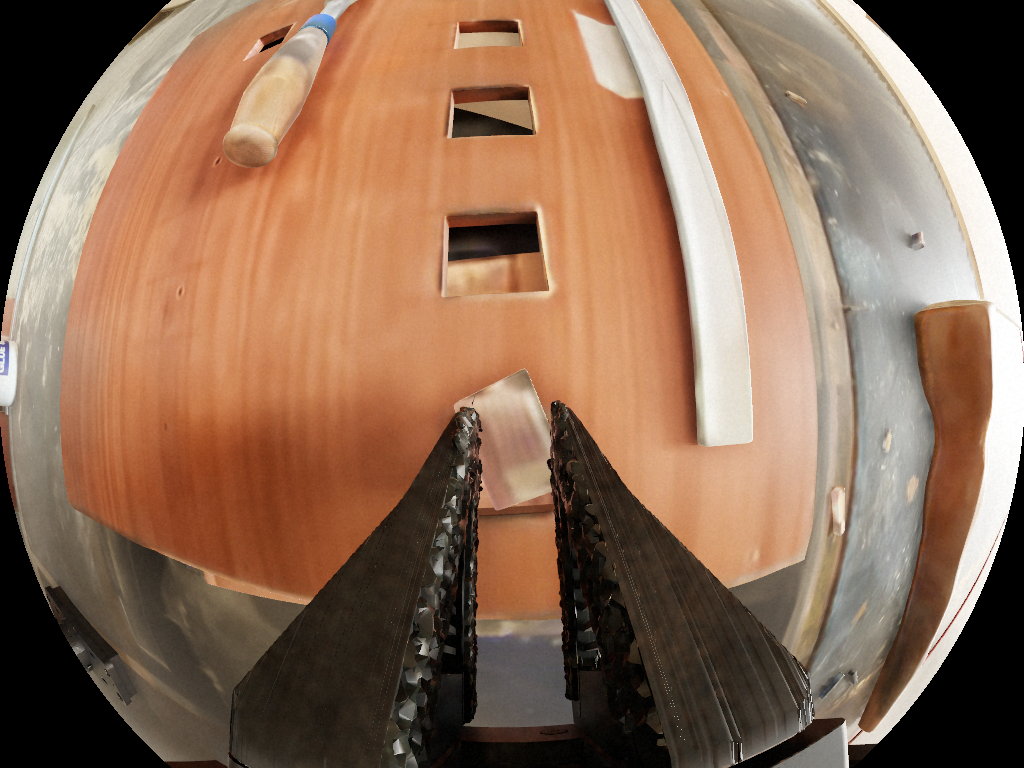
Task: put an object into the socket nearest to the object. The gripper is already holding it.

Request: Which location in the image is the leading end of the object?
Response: (511, 439)
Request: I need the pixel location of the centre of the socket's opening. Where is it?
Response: (500, 468)
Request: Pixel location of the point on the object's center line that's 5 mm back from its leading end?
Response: (510, 443)
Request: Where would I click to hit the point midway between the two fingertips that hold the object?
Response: (513, 422)
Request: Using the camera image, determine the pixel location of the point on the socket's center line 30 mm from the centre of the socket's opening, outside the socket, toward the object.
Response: (498, 490)
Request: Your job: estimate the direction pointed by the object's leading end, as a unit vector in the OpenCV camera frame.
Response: [0.01, -0.06, 1.00]
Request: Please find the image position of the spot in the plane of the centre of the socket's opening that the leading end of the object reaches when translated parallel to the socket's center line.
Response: (510, 435)
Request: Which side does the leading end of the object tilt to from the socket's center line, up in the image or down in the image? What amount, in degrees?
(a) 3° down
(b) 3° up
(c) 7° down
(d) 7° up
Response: d
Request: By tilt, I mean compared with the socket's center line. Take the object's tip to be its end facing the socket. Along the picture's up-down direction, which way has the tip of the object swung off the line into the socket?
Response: Upward
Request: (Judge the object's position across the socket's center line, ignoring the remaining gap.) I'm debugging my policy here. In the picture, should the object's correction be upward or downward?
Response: Downward
